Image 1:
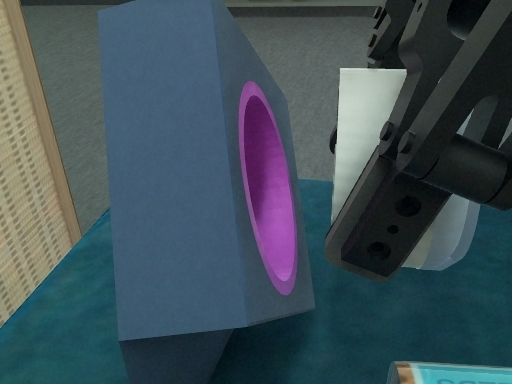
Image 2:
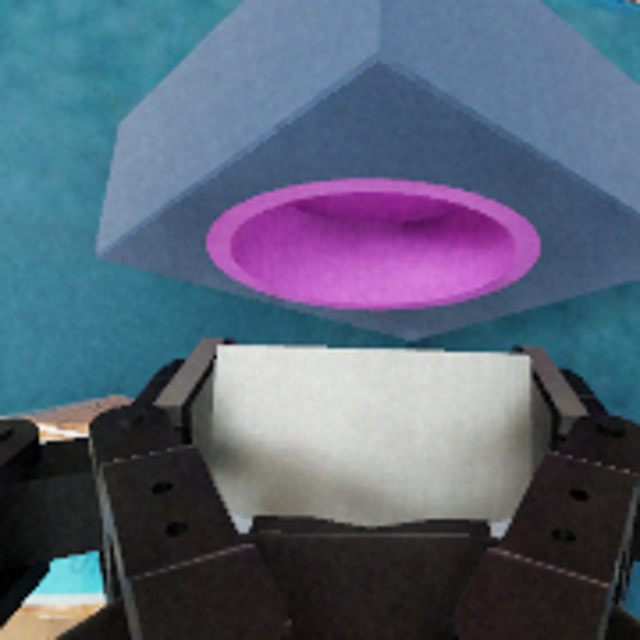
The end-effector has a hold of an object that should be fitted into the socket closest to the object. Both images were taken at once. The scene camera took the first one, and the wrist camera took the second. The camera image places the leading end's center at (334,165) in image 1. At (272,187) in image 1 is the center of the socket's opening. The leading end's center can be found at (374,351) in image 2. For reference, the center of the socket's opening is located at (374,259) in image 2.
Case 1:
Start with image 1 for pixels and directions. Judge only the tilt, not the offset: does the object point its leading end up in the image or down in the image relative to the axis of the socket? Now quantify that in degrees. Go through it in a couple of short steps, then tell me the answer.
Leading end at (334,165)
10 mm back along its center line: (364,167)
If it were straight, that would be at (364,160)
The difference has a component of 6.5 px down in the image
At about 2.97 px/mm, that's 6.5 / 2.97 = 2.2 mm
Its tail end leans asin(2.2 / 10) = 13° that way, so its leading end points up in the image
=> Up, 13°
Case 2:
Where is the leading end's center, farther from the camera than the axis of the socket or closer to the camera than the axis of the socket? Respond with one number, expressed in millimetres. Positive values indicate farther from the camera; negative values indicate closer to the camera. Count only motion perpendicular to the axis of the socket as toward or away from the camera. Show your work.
Image 1: leading end at (334,165), socket at (272,187)
Image 2: leading end at (374,351), socket at (374,259)
Let g be the gap along the axis, d the offset away from image 1's camera, and s the offset downward in image 1
s ≈ -3.7 mm
In image 1 it looks 22.1 mm out along the axis: 0.98 g + 0.21 d = 22.1
In image 2 it looks 0.4 mm across the axis (right is positive): 0.87 d - 0.48 s = 0.4
Solving: g = 22.9 mm, d = -1.6 mm
=> -1.6
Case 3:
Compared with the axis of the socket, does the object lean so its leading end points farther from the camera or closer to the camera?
Closer
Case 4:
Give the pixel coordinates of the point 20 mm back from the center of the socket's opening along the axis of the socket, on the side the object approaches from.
(328,177)
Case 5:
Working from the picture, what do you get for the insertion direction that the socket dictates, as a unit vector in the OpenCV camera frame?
[-0.96, 0.16, 0.24]
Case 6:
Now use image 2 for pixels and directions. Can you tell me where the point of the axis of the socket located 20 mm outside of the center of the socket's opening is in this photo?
(373,343)
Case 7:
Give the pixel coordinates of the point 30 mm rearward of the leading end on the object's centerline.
(370,499)
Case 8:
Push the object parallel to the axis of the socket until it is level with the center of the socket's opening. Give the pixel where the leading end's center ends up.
(376,252)
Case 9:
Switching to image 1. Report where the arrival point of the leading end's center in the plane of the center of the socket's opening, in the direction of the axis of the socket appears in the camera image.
(269,177)
